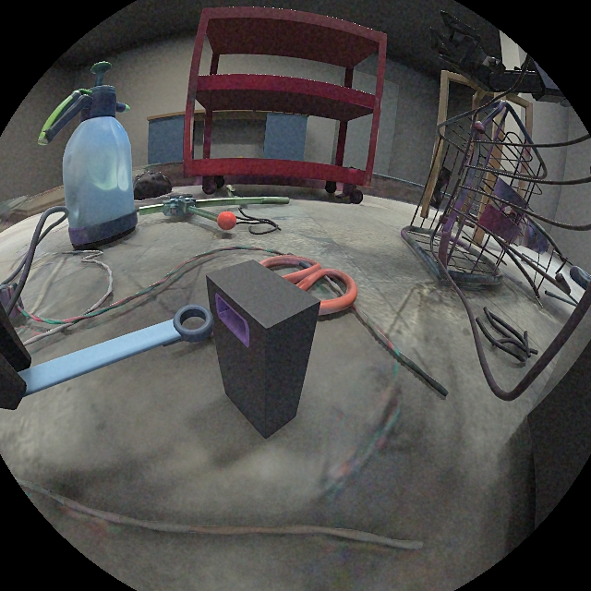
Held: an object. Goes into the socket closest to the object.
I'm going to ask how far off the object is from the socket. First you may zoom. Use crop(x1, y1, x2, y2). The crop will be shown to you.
crop(30, 230, 250, 450)
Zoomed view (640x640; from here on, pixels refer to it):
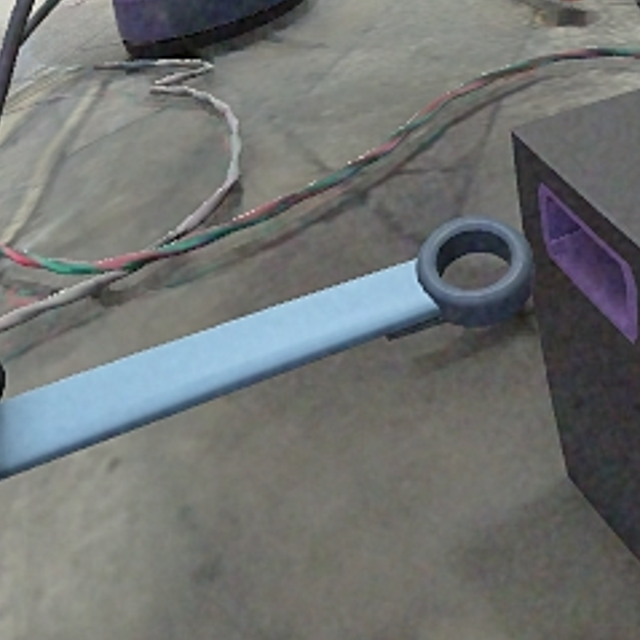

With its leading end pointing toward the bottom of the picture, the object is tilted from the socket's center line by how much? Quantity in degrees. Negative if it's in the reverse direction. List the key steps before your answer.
Leading end at (529, 251)
50 mm back along its center line: (143, 387)
If it were straight, that would be at (141, 418)
The difference has a component of 29.5 px toward the top of the picture
At about 9.58 px/mm, that's 29.5 / 9.58 = 3.1 mm
Its tail end leans asin(3.1 / 50) = 4° that way, so its leading end points toward the bottom of the picture
Answer: 4

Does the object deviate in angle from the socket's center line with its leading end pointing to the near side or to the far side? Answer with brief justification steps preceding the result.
Leading end at (529, 251)
50 mm back along its center line: (143, 387)
If it were straight, that would be at (141, 418)
The difference has a component of 11.0 px to the far side
At about 2.49 px/mm, that's 11.0 / 2.49 = 4.4 mm
Its tail end leans asin(4.4 / 50) = 5° that way, so its leading end points to the near side
Answer: near side

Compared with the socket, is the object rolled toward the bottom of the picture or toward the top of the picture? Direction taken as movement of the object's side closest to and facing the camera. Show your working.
Across its leading end, its midline runs from (516, 228) to (543, 276)
Matched to the socket, that would run from (517, 232) to (542, 272)
So it's rolled about 11° toward the bottom of the picture
Answer: down

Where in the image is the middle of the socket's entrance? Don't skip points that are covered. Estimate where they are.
(584, 260)

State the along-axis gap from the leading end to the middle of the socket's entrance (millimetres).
5.8

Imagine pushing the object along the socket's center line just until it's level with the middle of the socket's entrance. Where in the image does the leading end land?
(570, 234)

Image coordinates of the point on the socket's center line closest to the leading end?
(542, 278)
